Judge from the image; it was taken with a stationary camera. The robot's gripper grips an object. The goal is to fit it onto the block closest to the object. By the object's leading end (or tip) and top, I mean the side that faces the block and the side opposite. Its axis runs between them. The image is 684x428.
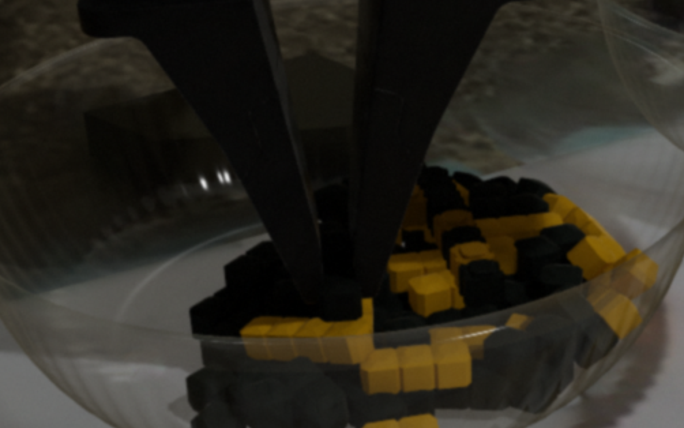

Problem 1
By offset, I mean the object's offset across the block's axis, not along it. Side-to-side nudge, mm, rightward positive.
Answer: 2.4 mm
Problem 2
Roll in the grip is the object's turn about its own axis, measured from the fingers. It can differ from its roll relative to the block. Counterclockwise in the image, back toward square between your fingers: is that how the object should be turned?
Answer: Yes
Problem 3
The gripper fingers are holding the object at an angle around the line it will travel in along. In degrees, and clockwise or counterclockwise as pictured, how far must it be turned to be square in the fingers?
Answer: 2 degrees, counterclockwise
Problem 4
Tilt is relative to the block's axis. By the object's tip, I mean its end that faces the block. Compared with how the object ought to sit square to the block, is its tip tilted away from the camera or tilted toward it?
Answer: Away from the camera
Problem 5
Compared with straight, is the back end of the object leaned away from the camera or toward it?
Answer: Toward the camera
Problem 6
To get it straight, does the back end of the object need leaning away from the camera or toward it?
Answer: Away from the camera
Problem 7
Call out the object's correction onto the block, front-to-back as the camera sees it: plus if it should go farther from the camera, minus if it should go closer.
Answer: +2.8 mm
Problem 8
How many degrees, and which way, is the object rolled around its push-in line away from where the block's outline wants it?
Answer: 3° counterclockwise.
